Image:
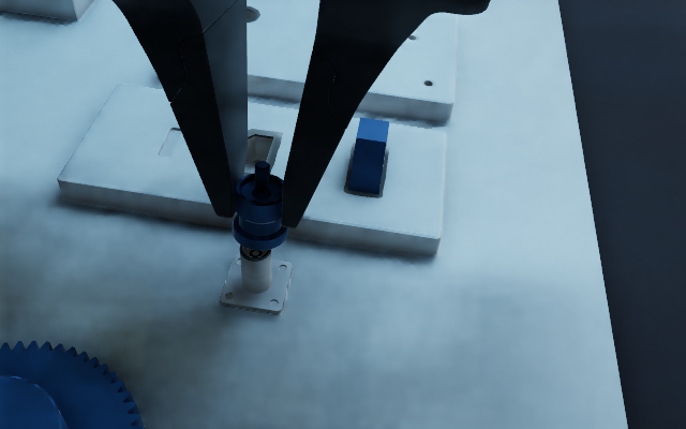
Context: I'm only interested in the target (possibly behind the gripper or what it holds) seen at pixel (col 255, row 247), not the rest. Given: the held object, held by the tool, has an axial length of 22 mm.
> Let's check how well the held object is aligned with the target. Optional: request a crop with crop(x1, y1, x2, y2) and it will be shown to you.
crop(200, 140, 330, 270)
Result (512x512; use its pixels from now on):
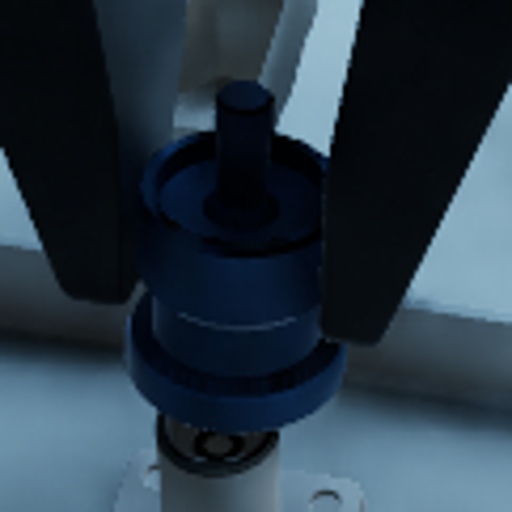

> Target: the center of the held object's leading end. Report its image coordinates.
[236, 363]

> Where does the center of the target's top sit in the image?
[217, 423]

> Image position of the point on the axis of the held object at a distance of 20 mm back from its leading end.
[243, 125]

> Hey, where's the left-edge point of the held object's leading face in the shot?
[126, 364]

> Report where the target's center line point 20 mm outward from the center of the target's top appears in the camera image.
[208, 216]

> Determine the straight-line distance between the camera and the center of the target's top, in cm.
17.5 cm

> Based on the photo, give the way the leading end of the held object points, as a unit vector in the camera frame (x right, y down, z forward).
[-0.10, 0.76, 0.64]

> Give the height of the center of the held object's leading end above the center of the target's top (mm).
1.9 mm

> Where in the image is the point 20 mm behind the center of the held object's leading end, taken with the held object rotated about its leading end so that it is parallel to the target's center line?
[230, 152]

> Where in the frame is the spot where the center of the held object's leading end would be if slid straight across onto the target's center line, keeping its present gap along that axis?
[216, 404]

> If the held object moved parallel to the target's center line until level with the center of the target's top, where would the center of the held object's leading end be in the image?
[237, 381]

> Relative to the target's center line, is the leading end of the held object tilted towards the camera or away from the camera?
towards

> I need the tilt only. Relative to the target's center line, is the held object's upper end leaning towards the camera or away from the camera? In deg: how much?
away, 7°

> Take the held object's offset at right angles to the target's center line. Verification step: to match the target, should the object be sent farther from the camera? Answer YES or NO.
NO

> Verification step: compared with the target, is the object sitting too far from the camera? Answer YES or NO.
YES

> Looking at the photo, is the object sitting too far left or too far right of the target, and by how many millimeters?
Too far right, 1.5 mm

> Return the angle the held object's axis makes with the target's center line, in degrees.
8°
